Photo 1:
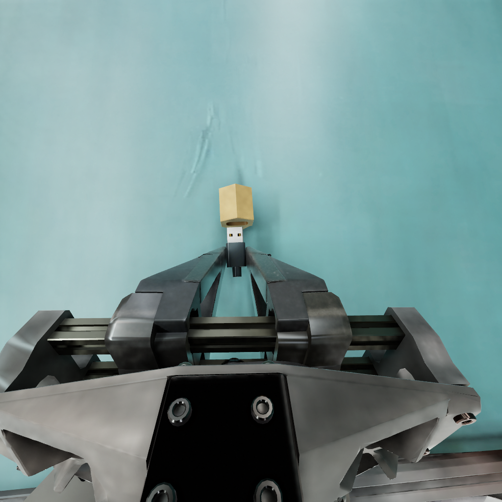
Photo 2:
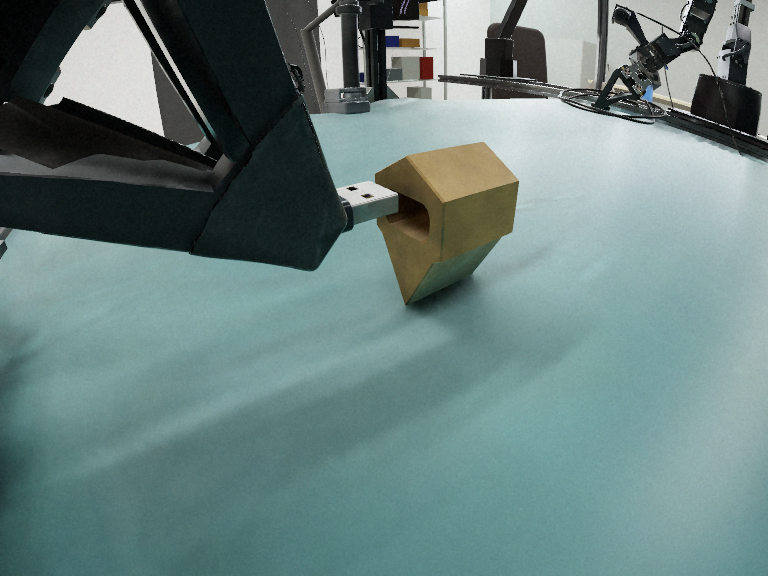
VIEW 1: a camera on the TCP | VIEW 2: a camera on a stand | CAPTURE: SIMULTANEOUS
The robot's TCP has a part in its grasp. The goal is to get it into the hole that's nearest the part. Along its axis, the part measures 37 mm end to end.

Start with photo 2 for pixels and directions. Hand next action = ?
Move the part 5.8 mm toward the bottom of the picture. Then slide it straight in.
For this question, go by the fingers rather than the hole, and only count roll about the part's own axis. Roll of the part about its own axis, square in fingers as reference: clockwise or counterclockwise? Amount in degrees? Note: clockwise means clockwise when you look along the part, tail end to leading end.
Clockwise, 1°
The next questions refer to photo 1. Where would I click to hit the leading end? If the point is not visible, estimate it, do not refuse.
(234,228)
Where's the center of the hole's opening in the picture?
(237,223)
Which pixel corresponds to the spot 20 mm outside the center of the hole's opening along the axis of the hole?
(238,248)
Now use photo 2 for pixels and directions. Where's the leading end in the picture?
(382,195)
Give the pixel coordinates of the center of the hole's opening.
(405,215)
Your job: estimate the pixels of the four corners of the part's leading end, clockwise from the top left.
(367,180), (398,193), (398,213), (368,197)
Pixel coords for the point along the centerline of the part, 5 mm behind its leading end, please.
(363,200)
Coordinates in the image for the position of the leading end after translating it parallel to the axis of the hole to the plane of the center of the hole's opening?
(399,191)
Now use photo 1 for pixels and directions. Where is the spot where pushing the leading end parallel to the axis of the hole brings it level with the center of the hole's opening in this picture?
(234,221)
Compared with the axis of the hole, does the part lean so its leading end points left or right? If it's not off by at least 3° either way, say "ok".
ok
